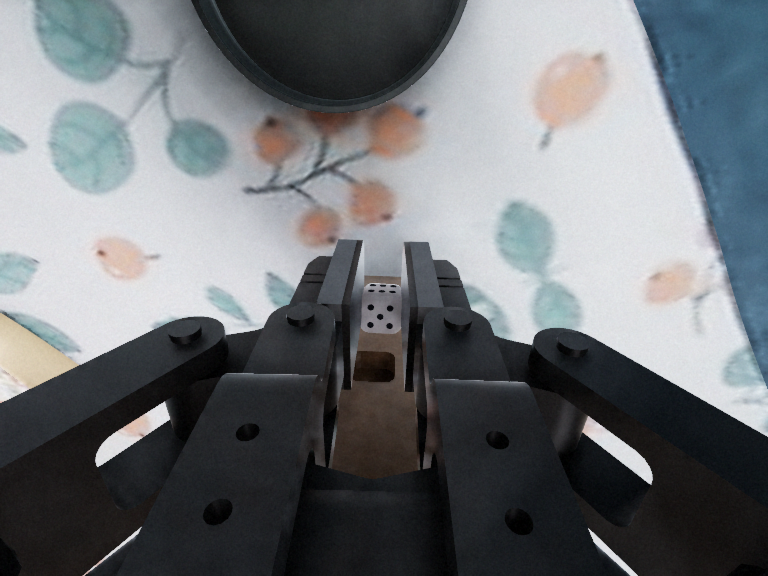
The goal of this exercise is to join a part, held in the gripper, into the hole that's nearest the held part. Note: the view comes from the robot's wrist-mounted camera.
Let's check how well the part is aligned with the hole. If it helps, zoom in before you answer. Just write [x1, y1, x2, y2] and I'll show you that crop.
[300, 270, 440, 410]
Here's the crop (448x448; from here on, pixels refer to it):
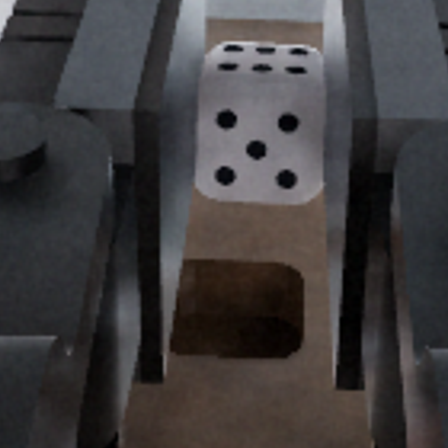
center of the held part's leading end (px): (260, 182)
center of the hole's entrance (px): (231, 306)
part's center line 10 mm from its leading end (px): (263, 81)
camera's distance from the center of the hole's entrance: 13.0 cm
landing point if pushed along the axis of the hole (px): (256, 306)
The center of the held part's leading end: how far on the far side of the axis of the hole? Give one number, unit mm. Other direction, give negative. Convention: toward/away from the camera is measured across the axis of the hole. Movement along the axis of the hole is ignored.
0.1
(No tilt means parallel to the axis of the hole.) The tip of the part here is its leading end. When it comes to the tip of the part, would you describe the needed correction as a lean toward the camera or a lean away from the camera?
Away
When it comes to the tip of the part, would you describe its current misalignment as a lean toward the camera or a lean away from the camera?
Toward
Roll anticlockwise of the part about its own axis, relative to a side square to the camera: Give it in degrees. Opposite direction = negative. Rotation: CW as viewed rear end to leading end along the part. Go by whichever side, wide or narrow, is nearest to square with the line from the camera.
-3.9
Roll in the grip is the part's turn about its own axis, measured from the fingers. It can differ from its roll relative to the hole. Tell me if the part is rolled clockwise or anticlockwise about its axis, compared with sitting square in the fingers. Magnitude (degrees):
clockwise, 3.5°
